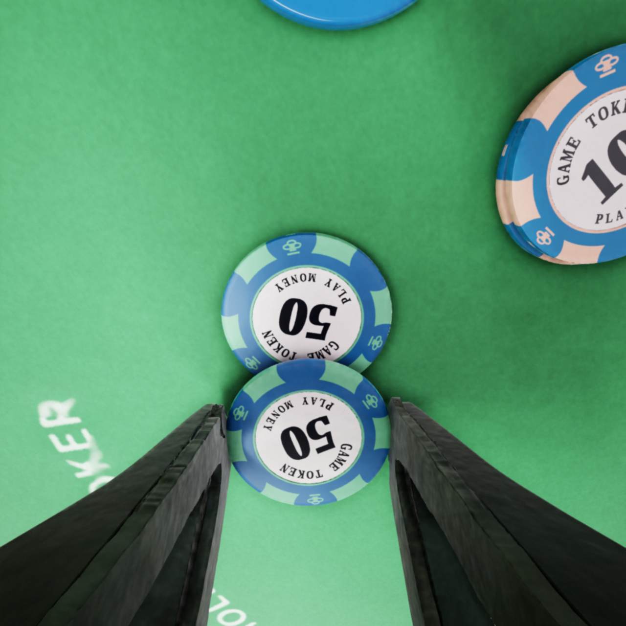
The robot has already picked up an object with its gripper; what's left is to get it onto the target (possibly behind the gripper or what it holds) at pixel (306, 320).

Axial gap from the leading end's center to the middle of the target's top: 6.0 mm

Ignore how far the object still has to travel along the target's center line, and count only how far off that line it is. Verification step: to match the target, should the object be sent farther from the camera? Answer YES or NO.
NO

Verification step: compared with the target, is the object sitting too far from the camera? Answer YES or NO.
YES

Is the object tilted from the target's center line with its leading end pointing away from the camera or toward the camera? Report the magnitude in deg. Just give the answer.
6° away

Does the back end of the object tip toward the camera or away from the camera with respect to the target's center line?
Toward
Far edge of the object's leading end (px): (309, 497)
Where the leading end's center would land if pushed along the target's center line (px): (308, 415)
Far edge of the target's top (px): (308, 392)
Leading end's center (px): (308, 431)
